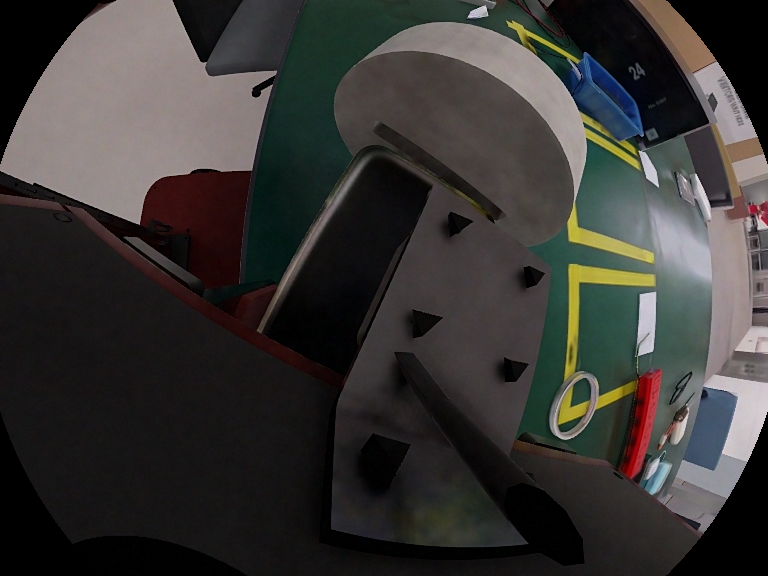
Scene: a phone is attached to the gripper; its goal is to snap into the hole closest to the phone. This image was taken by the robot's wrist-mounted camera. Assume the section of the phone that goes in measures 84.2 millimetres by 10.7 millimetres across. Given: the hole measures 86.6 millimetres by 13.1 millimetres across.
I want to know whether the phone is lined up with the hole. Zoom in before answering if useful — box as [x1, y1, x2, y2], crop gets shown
[260, 100, 650, 490]
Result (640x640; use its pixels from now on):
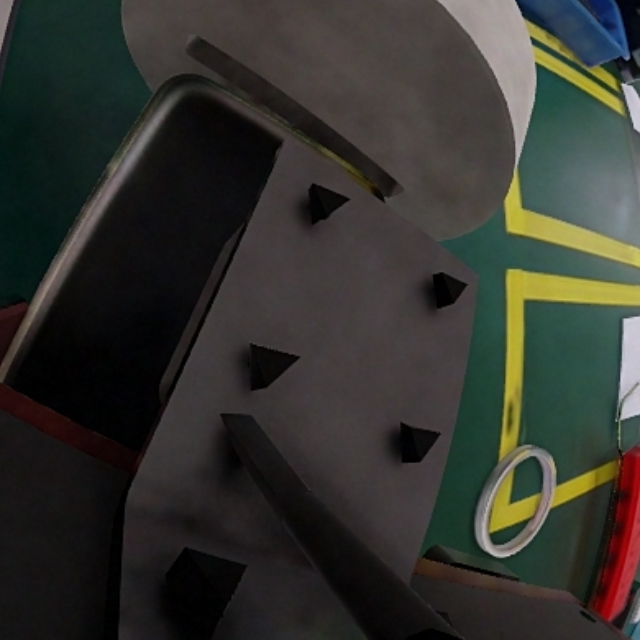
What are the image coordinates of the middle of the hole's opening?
(297, 116)
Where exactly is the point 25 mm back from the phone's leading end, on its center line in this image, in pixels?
(257, 193)
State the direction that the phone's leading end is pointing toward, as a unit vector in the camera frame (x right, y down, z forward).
[0.45, -0.89, 0.13]
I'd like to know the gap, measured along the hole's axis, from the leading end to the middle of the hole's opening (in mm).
5.6 mm
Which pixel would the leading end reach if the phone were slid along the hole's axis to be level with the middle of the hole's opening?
(296, 119)
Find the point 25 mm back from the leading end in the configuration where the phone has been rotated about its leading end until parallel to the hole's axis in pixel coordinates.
(250, 189)
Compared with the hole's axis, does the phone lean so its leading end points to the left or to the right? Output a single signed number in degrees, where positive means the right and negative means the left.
-5
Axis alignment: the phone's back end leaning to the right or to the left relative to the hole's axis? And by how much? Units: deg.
right, 5 degrees
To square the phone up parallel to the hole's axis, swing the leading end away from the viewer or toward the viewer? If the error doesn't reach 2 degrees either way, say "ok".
ok
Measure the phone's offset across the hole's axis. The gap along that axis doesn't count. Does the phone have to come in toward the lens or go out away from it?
in
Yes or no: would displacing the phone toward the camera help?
Yes
